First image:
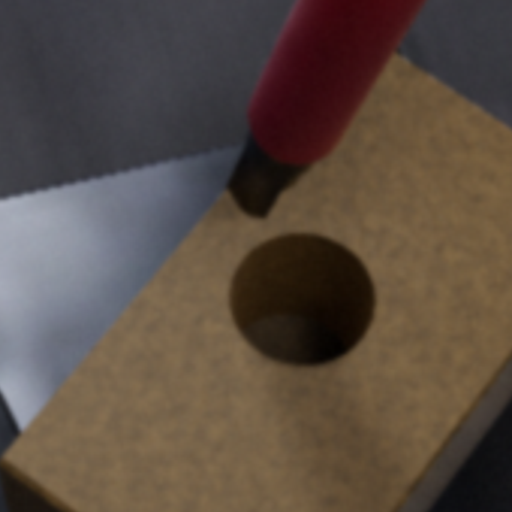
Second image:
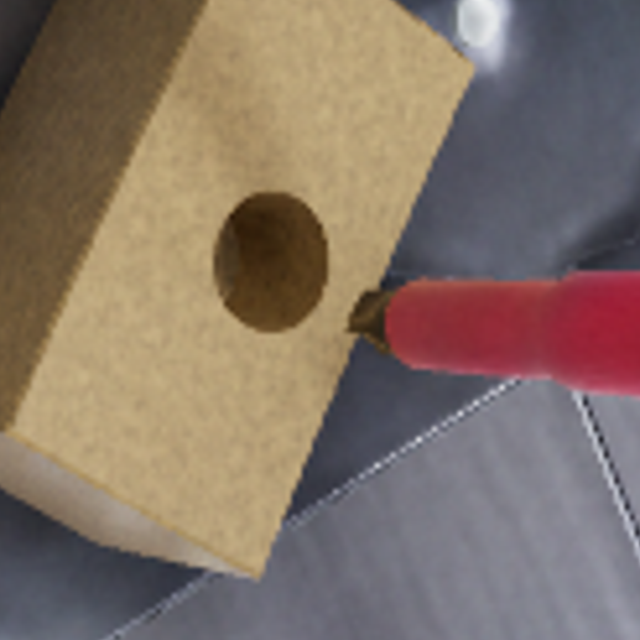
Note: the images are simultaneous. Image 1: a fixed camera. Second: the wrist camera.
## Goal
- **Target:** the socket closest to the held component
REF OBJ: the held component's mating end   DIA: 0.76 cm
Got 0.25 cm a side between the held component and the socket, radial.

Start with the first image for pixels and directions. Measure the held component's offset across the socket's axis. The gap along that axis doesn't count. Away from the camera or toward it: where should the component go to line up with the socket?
Toward it
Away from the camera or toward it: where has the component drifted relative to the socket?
Away from it
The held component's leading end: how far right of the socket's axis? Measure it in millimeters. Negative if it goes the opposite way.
-5.7
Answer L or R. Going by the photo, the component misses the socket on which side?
L
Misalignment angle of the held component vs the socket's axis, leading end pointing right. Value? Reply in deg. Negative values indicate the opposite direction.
-11
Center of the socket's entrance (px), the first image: (302, 298)
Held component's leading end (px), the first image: (248, 208)
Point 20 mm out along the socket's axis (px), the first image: (324, 183)
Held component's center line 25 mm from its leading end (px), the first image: (331, 55)
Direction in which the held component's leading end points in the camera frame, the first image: [-0.24, 0.26, 0.94]
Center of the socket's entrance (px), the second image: (272, 261)
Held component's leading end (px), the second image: (353, 320)
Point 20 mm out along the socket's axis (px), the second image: (393, 267)
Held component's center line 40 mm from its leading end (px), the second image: (547, 333)
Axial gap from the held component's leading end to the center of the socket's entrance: 5.0 mm
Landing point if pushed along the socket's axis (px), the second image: (324, 318)
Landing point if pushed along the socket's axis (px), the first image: (245, 236)
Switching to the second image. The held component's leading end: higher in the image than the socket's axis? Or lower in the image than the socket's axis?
Lower
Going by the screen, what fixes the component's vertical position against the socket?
Bring it higher
